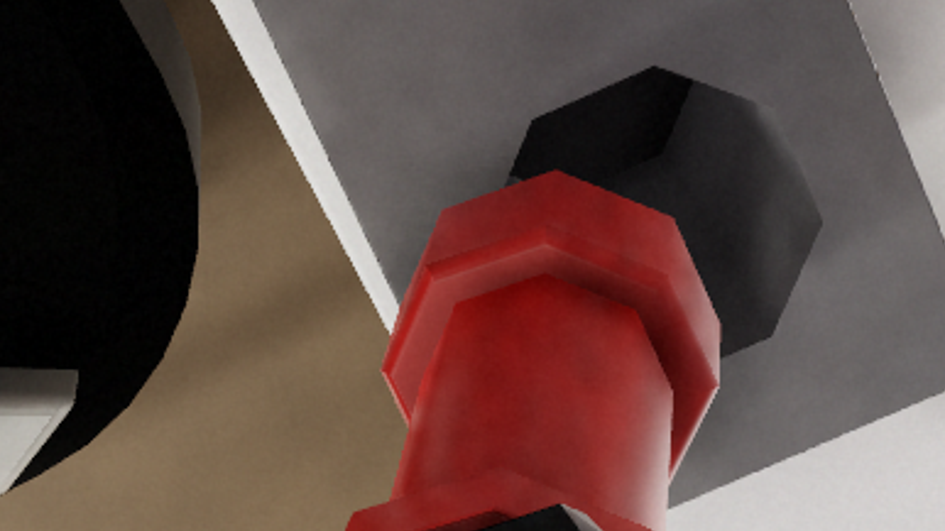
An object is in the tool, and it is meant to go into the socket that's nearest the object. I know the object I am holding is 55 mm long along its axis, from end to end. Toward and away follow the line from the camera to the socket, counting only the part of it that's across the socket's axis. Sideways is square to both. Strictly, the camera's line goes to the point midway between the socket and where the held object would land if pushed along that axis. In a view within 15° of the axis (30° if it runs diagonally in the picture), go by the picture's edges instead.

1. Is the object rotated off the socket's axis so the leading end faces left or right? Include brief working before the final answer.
Leading end at (558, 309)
20 mm back along its center line: (531, 473)
If it were straight, that would be at (610, 447)
The difference has a component of 82.7 px left
At about 17.83 px/mm, that's 82.7 / 17.83 = 4.6 mm
Its back end leans asin(4.6 / 20) = 13° that way, so its leading end points right
Answer: right
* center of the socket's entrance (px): (653, 229)
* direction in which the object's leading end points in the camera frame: [0.17, -0.33, 0.93]
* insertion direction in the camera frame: [-0.04, -0.25, 0.97]
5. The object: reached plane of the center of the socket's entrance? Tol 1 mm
no
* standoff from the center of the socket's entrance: 8.2 mm
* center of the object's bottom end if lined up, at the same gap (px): (677, 274)
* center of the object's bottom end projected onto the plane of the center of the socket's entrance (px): (541, 263)
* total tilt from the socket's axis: 13°
